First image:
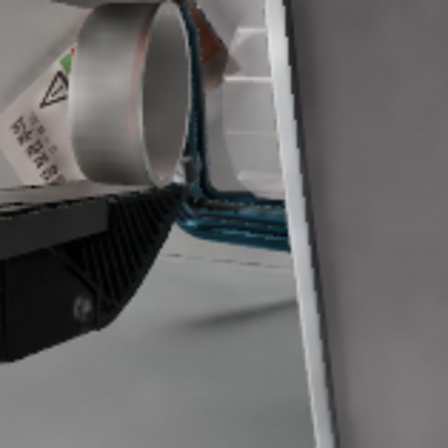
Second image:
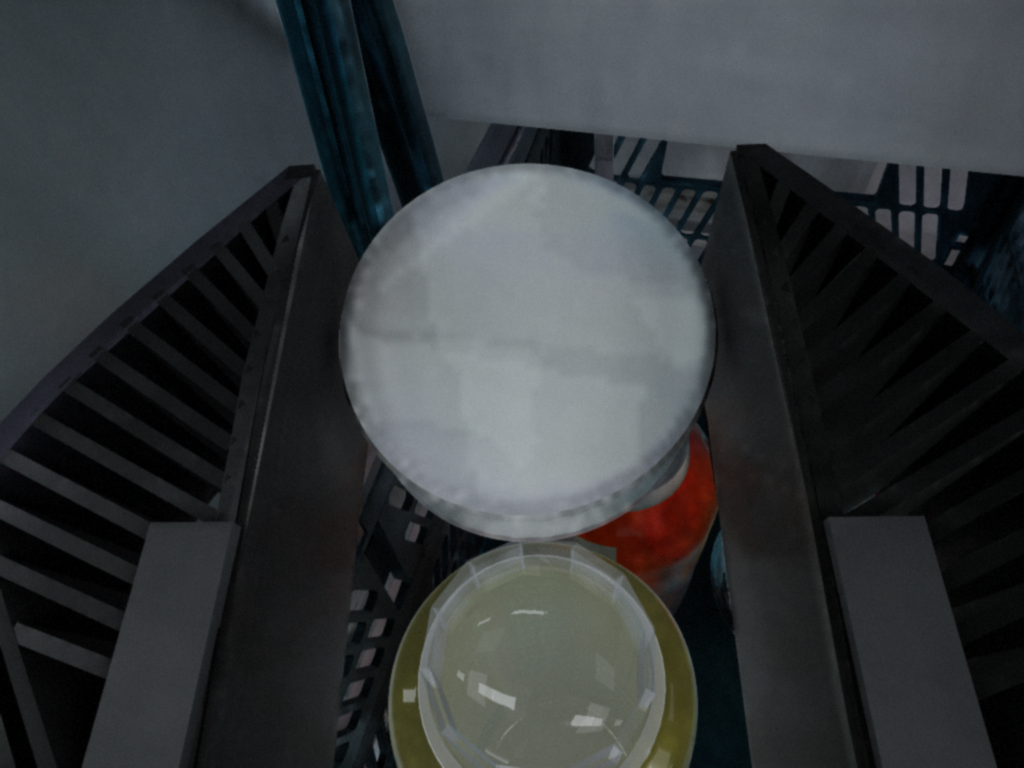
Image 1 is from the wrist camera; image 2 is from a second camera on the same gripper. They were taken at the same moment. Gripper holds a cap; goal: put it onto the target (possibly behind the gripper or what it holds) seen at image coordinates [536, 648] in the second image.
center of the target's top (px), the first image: [267, 99]
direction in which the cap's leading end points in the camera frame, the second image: [0.06, 0.35, 0.94]
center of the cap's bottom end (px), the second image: [531, 377]
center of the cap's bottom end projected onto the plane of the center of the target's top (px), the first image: [317, 98]
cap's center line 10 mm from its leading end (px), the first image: [123, 93]
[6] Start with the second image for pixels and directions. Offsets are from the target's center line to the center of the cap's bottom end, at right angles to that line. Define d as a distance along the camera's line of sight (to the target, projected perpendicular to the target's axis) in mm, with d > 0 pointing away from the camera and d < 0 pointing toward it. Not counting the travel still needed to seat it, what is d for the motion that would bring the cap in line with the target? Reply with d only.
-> -22.7
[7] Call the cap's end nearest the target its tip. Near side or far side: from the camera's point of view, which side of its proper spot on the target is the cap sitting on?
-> Far side
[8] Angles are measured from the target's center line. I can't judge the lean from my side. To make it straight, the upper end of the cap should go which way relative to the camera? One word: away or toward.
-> away
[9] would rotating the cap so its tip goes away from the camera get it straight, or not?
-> no
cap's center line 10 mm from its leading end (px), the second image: [528, 344]
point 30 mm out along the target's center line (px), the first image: [123, 96]
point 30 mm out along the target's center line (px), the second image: [526, 572]
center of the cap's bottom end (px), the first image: [167, 94]
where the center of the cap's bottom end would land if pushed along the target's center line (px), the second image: [540, 503]
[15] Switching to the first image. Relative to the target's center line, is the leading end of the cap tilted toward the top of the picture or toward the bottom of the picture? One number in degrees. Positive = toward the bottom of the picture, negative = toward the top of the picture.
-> 0
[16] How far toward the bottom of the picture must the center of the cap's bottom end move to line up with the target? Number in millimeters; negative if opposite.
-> 0.4
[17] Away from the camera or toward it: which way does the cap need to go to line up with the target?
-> toward
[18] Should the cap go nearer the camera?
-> Yes
